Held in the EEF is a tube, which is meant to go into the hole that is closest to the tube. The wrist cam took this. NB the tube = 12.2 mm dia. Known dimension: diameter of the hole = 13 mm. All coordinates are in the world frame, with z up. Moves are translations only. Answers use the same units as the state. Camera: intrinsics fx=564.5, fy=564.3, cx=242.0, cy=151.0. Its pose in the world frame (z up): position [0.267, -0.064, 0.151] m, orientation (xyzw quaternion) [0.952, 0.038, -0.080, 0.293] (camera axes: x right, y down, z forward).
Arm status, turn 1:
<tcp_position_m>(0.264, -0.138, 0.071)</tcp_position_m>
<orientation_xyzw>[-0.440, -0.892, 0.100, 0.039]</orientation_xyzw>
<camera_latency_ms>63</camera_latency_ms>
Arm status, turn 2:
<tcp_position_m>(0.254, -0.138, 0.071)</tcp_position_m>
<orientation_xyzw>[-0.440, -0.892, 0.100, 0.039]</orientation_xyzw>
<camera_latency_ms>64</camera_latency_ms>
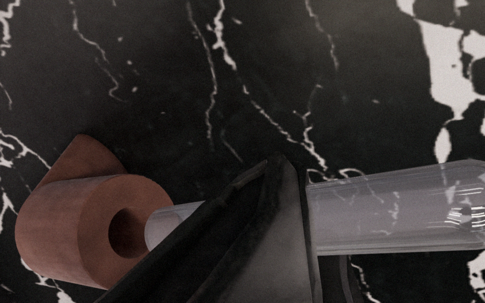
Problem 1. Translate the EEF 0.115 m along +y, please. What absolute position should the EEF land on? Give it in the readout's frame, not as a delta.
(0.254, -0.023, 0.071)

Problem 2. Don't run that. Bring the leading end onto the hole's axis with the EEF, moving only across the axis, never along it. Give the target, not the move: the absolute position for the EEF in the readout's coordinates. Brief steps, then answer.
Now at (0.254, -0.138, 0.071)
Move by (0.001, -0.001, -0.001)
x: 0.254 + 0.001 = 0.255
y: -0.138 - 0.001 = -0.139
z: 0.071 - 0.001 = 0.070
=> (0.255, -0.139, 0.070)
